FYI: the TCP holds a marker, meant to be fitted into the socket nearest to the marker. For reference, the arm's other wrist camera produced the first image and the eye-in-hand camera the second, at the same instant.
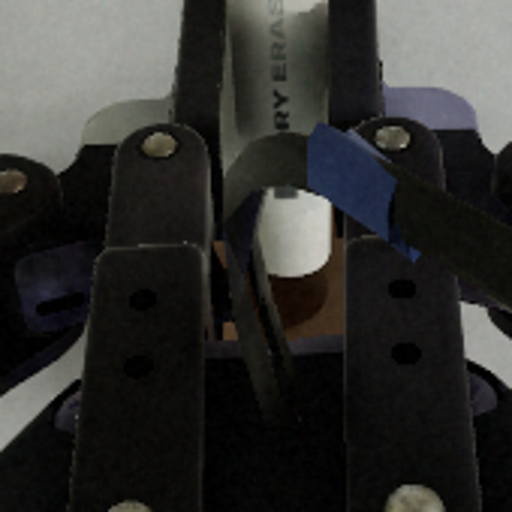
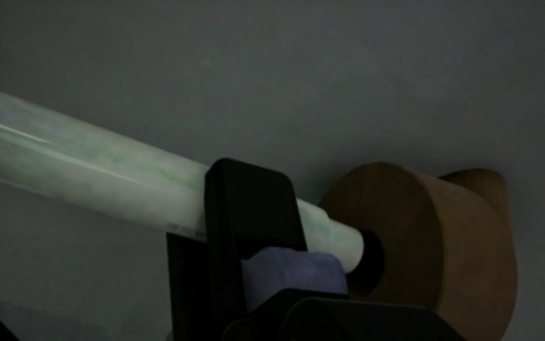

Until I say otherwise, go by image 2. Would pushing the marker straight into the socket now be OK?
No. Tilt the marker's tail end 5° toward the bottom of the picture and 4° toward the viewer, pivoting on its leading end. Shift the marker 3 mm toward the bottom of the picture and 3 mm away from the viewer. Then push it straight in.
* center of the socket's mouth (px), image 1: (270, 289)
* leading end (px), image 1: (291, 256)
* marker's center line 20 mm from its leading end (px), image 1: (285, 155)
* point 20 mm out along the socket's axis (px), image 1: (264, 199)
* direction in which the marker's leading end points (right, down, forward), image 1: [0.05, 0.88, 0.47]
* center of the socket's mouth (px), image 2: (359, 262)
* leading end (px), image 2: (349, 251)
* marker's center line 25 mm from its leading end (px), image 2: (276, 227)
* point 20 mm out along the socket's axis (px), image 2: (306, 251)
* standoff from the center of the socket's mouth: 7 mm
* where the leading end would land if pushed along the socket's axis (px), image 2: (367, 255)
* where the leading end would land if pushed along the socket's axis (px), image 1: (292, 287)
